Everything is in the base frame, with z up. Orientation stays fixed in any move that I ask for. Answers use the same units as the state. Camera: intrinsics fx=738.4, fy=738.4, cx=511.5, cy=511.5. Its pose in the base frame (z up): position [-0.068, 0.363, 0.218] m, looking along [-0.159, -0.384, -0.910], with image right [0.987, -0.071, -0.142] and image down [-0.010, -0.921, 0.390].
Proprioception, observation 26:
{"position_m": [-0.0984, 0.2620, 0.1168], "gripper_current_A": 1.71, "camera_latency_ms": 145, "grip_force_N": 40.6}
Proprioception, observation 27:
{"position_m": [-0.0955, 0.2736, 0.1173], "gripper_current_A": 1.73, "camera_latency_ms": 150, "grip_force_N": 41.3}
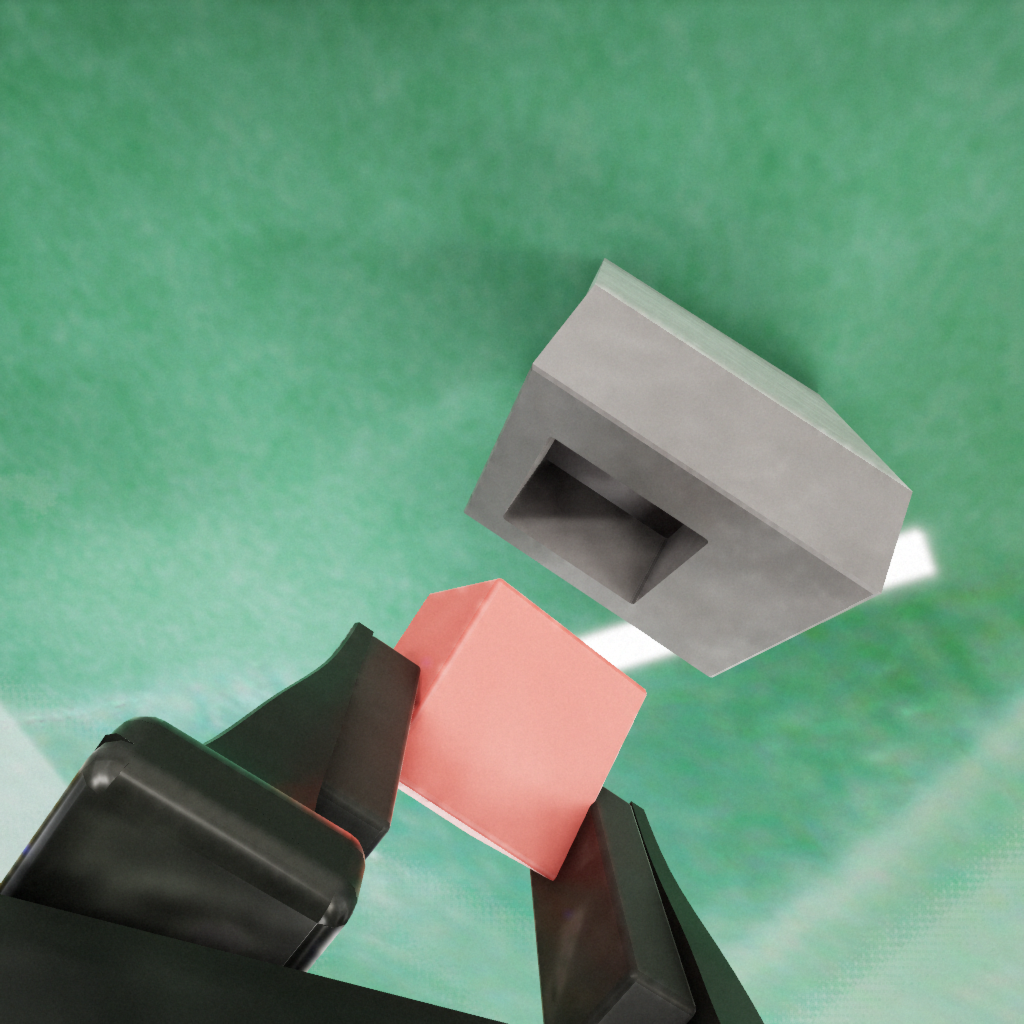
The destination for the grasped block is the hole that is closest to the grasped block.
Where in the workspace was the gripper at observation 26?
[-0.0984, 0.2620, 0.1168]
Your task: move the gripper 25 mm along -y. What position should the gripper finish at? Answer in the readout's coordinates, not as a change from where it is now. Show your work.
Now at [-0.0955, 0.2736, 0.1173]
Move by [0.0000, -0.0250, 0.0000]
x: -0.0955 + 0.0000 = -0.0955
y: 0.2736 - 0.0250 = 0.2486
z: 0.1173 + 0.0000 = 0.1173
=> [-0.0955, 0.2486, 0.1173]
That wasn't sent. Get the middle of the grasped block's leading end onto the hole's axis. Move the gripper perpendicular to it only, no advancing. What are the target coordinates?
[-0.0957, 0.2740, 0.1174]
